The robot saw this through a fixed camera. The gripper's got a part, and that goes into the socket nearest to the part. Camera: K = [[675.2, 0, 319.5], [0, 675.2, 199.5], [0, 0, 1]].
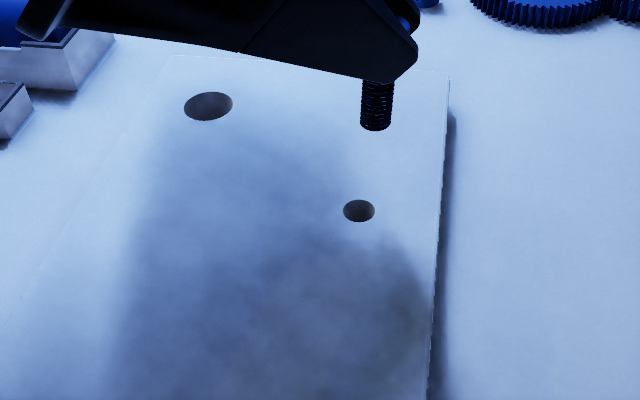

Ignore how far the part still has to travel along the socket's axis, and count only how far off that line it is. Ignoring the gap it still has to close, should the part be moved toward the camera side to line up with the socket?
Yes

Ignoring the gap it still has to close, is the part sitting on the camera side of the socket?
No

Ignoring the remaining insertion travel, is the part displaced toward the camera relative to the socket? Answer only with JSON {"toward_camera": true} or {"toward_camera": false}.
{"toward_camera": false}

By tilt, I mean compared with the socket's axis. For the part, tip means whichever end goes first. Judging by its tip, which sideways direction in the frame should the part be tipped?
Right

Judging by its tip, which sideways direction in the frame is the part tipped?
Left

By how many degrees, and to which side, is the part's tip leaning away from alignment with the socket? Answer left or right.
2.8 degrees, left

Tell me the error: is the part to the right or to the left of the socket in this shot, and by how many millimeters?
To the right, 4.1 millimeters

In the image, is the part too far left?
No

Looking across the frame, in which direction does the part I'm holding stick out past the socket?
To the right.
